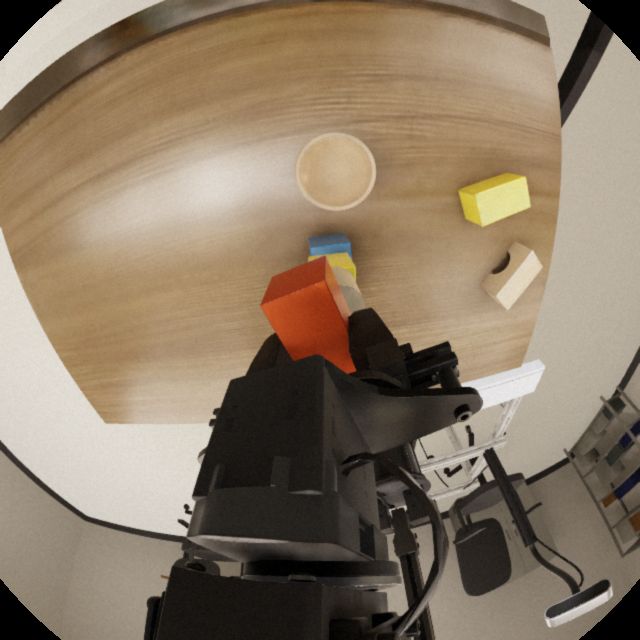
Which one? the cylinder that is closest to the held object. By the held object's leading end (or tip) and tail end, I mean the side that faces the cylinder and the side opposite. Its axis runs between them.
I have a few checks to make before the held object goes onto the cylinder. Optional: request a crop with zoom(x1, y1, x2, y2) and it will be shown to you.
zoom(240, 210, 410, 380)
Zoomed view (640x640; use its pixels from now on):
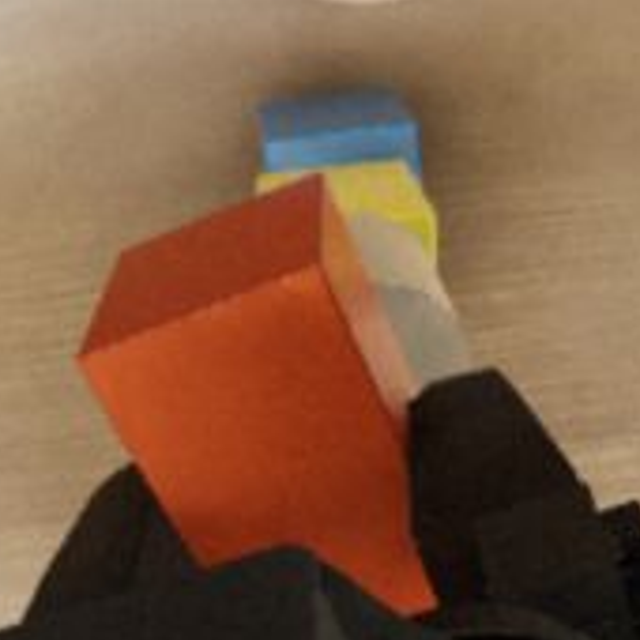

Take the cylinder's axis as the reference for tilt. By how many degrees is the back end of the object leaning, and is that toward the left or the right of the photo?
5°, toward the left.

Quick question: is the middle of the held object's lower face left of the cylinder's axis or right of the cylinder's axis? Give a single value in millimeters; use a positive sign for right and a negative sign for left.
-9.9

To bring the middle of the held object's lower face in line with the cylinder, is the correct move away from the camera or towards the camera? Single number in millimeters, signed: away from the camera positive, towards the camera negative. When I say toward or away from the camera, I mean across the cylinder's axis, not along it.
+4.0

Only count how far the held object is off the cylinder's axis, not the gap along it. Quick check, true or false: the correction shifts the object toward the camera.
False

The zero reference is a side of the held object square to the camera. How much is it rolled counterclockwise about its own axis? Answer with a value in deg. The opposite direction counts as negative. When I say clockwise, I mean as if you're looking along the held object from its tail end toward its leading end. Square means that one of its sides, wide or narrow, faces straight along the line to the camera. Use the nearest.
+23
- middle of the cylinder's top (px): (373,374)
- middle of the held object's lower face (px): (308,398)
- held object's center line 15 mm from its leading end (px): (308,458)
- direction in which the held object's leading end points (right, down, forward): [0.01, -0.53, 0.85]
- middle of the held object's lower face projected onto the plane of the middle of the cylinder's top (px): (303,367)
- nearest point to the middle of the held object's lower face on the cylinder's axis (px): (382,405)
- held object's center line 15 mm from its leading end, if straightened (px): (319,457)
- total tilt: 6 degrees
